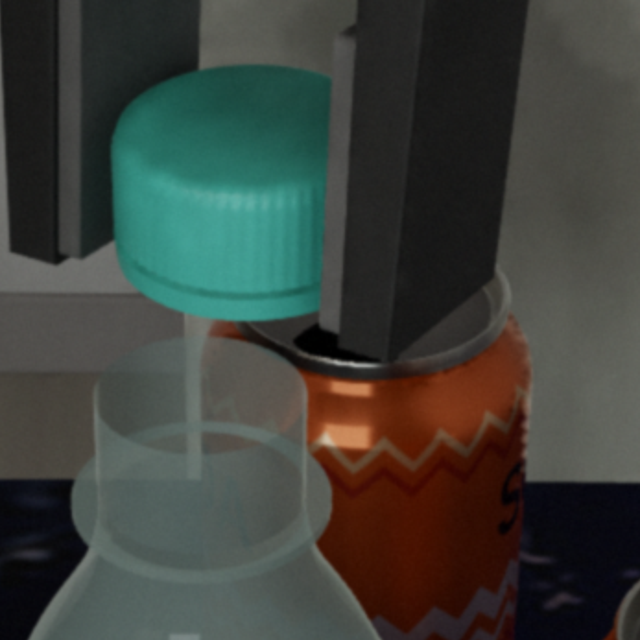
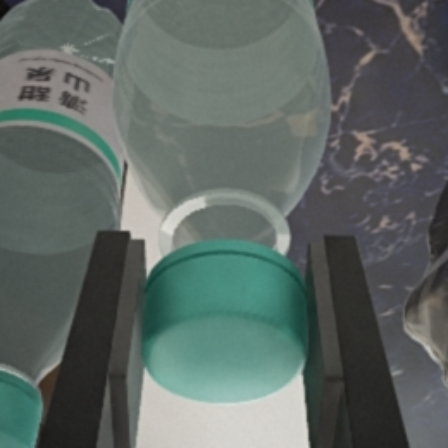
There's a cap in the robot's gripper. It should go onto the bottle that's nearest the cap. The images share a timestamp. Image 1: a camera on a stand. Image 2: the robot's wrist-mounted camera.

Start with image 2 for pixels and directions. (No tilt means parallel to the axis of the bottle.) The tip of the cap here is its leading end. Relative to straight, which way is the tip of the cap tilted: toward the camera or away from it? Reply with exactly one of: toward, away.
toward
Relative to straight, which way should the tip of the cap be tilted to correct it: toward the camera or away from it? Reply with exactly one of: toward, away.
away
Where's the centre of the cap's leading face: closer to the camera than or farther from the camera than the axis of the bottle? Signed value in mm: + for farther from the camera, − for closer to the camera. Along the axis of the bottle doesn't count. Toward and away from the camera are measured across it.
-13.7
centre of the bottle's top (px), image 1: [202, 491]
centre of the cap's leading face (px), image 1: [254, 244]
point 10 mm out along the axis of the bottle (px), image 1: [201, 424]
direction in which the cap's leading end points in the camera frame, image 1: [-0.01, 0.81, 0.59]
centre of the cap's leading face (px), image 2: [225, 293]
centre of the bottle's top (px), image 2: [224, 243]
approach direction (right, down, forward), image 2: [-0.04, -0.64, 0.77]
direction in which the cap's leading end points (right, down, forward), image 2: [-0.02, -0.68, 0.74]
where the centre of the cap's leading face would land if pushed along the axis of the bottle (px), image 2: [223, 201]
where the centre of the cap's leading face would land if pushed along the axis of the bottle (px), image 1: [254, 435]
